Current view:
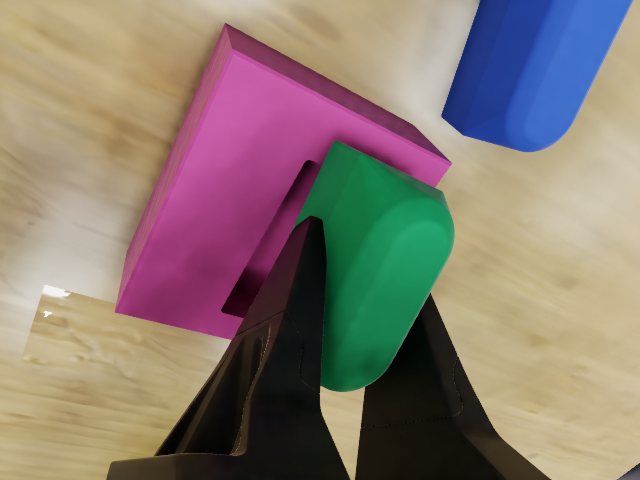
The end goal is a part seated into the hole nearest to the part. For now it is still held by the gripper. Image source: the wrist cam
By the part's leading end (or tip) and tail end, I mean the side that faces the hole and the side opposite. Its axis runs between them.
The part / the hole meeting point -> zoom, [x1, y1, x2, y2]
[120, 0, 500, 380]
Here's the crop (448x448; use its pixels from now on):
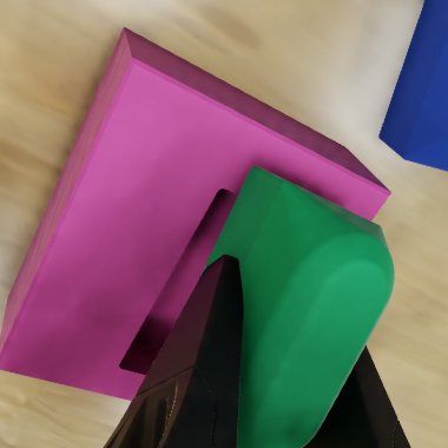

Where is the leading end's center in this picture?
(249, 292)

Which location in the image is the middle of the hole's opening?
(216, 302)

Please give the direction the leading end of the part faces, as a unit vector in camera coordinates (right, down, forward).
[-0.36, -0.37, 0.86]

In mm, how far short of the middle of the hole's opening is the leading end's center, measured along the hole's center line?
9.5 mm

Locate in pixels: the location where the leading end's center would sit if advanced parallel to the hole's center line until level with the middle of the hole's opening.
(241, 274)

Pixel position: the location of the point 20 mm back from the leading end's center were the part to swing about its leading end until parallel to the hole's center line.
(267, 338)

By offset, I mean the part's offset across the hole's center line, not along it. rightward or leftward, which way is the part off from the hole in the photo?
rightward

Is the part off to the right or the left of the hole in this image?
The right

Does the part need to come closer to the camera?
No.

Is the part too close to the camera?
Yes.

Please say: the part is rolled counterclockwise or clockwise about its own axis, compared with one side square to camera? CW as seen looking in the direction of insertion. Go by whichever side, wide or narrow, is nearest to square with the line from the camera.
counterclockwise

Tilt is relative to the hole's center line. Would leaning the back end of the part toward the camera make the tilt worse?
Yes

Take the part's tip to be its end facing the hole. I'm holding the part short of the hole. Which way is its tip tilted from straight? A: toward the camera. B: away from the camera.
B
